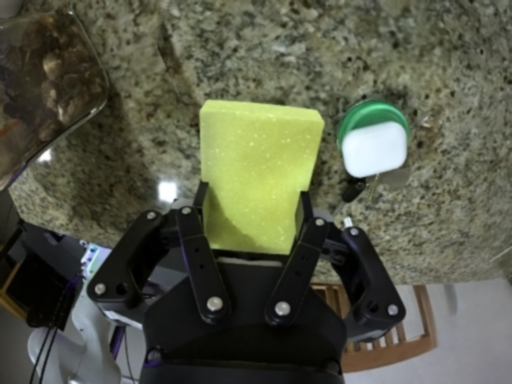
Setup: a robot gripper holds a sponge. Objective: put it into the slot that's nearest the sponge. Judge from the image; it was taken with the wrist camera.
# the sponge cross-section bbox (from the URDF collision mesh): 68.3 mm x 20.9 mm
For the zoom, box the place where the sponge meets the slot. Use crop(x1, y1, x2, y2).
crop(90, 60, 360, 330)
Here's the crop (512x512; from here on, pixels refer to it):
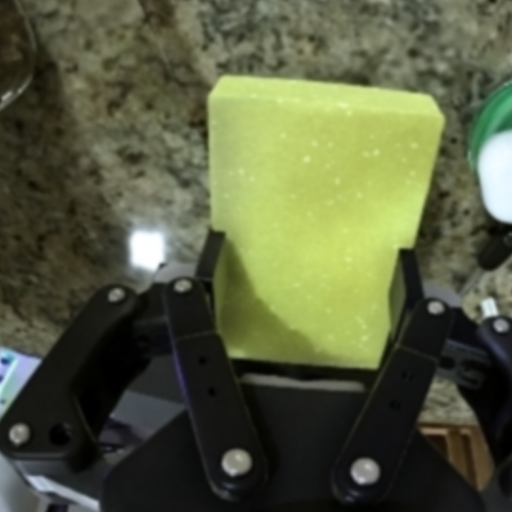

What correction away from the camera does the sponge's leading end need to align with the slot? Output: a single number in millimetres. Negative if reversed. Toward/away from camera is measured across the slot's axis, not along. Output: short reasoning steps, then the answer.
Leading end at x=300, y=347, slot at x=258, y=382
Gap along the axis ≈ 36.9 mm
Pushed straight in, it lands at x=283, y=393
Its miss has a component of 2.0 px nearer to the camera
Scale that way ≈ 1.61 px/mm
Offset = 2.0 / 1.61 = 1.2 mm
Answer: 1.2

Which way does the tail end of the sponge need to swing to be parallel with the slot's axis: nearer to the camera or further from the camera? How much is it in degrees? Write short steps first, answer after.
If it were straight, the sponge would be seen about 42° from end-on
It's seen about 40° from end-on
Its tail end leans 42 - 40 = 2° nearer to the camera, so its leading end points further from the camera
Answer: Further, 2°

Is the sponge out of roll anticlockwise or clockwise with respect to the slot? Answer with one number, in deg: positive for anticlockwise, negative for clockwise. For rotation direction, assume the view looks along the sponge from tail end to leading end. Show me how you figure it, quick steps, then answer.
Across its leading end, its midline runs from x=224, y=340 to x=377, y=353
Matched to the slot, that would run from x=224, y=339 to x=377, y=353
So it's rolled about 1° anticlockwise
Answer: 1

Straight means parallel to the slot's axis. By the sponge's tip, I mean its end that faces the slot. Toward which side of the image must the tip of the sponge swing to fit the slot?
Left

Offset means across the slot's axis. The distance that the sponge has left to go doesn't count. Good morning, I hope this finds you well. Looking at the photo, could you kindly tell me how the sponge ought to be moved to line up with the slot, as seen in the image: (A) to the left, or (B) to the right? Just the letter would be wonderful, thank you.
A
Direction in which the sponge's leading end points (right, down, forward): [-0.09, 0.78, 0.62]
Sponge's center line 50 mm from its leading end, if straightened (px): x=332, y=262
